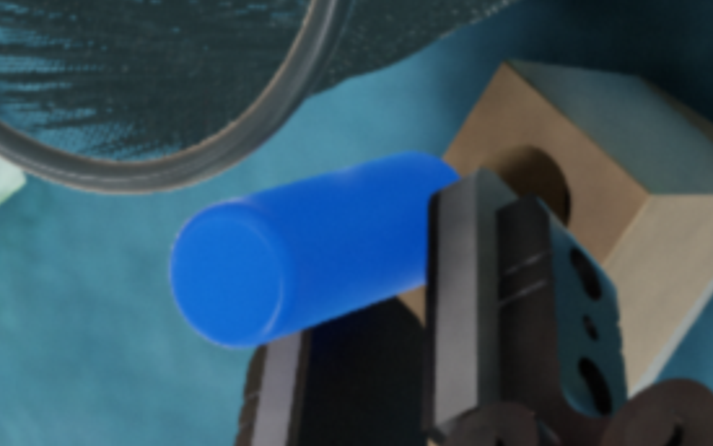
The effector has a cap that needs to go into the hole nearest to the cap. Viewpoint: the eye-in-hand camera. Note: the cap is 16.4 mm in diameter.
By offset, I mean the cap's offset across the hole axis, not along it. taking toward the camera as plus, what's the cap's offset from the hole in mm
+2.7 mm
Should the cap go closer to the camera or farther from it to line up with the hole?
Farther
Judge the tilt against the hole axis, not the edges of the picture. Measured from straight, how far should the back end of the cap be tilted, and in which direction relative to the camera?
13°, away from the camera
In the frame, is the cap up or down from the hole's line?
It's down from the line in the frame.
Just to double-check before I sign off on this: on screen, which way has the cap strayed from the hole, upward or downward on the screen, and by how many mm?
Downward, 1.3 mm
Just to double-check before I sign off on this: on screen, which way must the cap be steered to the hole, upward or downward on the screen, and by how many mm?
Upward, 1.3 mm
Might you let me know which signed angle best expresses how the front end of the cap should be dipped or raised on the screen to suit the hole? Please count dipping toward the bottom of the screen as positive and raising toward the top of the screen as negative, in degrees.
+7°
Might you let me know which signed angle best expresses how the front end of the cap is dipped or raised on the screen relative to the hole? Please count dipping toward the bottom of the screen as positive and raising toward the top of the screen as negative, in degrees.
-7°
